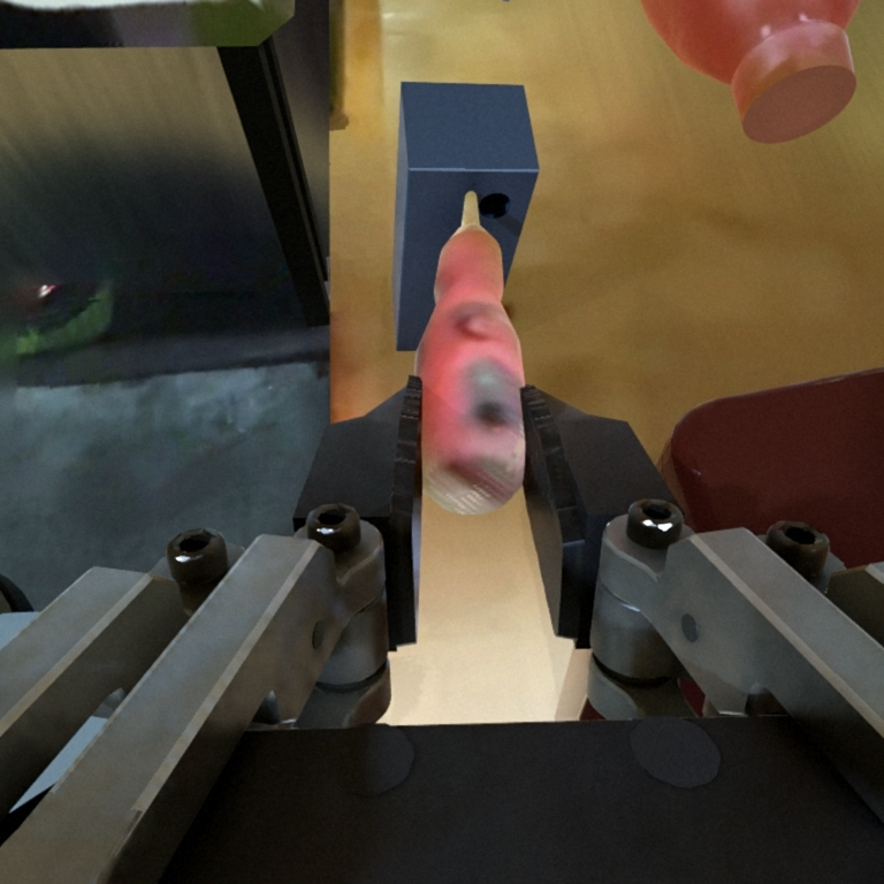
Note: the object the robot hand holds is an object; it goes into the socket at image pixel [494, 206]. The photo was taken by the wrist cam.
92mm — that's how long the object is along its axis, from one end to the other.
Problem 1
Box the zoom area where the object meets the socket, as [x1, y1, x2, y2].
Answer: [370, 150, 540, 320]
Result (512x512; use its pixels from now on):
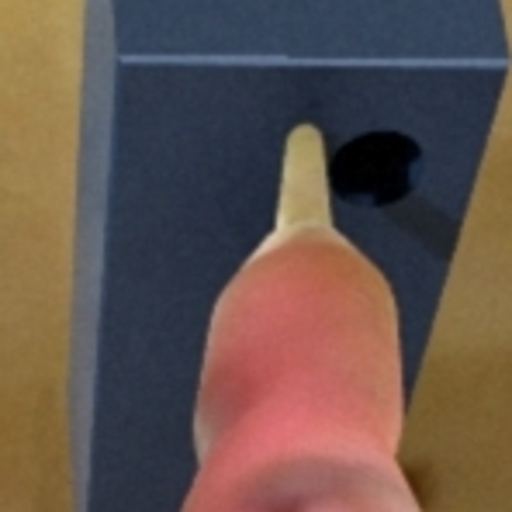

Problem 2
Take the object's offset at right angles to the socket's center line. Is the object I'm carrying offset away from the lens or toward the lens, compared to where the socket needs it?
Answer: It's offset toward the lens.

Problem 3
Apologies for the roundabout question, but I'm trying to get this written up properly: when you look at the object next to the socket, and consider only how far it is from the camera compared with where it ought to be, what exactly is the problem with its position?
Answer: It's too close to the camera

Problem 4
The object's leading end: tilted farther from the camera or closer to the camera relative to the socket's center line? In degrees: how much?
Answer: Farther, 15°

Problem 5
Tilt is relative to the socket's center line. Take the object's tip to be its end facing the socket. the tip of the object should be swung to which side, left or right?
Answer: left
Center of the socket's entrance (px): [376, 170]
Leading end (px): [304, 143]
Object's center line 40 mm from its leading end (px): [311, 448]
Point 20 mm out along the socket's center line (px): [403, 351]
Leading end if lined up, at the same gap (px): [378, 184]
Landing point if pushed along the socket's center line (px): [302, 129]
